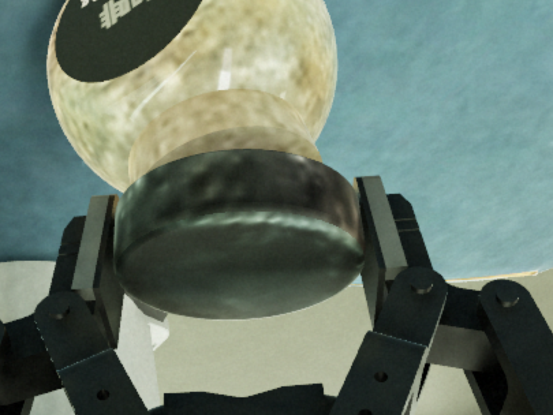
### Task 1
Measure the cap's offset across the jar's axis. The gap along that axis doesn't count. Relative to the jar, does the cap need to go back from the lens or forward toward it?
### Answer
Back from the lens, 2.1 mm.

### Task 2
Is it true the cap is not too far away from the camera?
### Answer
Yes

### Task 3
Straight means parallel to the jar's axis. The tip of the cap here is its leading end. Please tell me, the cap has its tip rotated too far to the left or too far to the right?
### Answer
Too far to the right.

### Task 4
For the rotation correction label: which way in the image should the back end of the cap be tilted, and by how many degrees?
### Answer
Right, 11°

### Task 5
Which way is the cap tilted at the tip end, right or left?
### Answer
Right

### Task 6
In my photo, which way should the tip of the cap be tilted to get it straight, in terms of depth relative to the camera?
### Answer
Away from the camera
